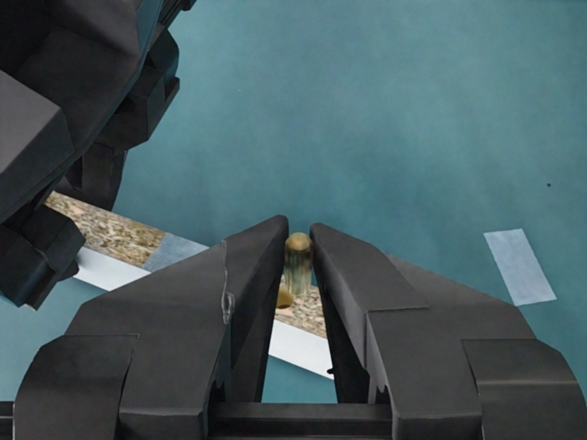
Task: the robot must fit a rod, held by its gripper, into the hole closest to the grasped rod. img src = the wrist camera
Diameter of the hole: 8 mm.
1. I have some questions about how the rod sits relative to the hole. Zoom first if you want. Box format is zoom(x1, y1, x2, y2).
zoom(230, 220, 360, 350)
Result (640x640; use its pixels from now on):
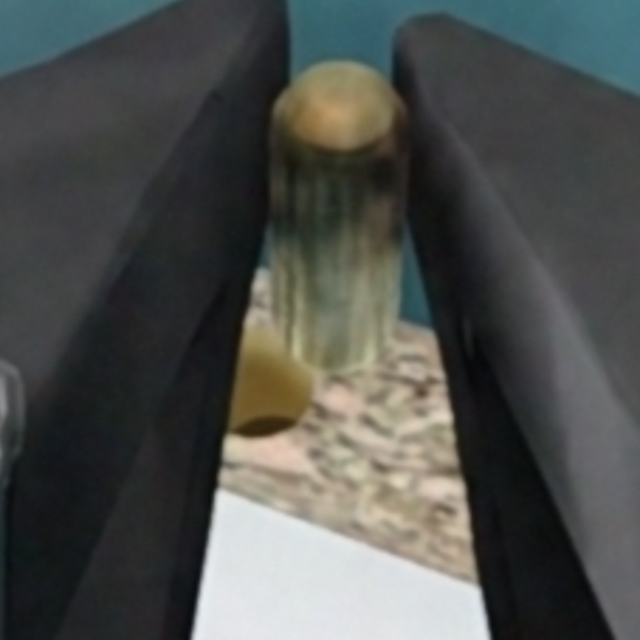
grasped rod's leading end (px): x=332, y=332
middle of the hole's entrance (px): x=255, y=383
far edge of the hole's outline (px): x=245, y=327
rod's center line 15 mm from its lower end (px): x=337, y=199
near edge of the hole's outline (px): x=265, y=440
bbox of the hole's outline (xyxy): [195, 327, 315, 440]
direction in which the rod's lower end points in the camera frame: [-0.01, 0.60, 0.80]
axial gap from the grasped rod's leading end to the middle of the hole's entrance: 16.2 mm
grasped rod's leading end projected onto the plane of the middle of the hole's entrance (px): x=345, y=422

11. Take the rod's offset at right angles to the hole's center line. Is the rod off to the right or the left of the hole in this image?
The right

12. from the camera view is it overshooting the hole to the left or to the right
to the right

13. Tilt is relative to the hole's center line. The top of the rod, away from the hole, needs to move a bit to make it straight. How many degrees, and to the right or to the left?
5° to the left

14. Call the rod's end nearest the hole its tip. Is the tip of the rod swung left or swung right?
It's swung left.

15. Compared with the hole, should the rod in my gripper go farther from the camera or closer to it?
It should go farther from the camera.

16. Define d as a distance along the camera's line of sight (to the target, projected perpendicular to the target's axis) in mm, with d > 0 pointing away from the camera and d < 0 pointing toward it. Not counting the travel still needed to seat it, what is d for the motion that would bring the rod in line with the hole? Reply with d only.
3.9

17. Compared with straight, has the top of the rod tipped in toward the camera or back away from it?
It has tipped 8 degrees back away from the camera.

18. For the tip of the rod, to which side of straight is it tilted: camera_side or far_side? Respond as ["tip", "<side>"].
["tip", "camera_side"]
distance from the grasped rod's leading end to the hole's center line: 6.7 mm
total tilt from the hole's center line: 10°
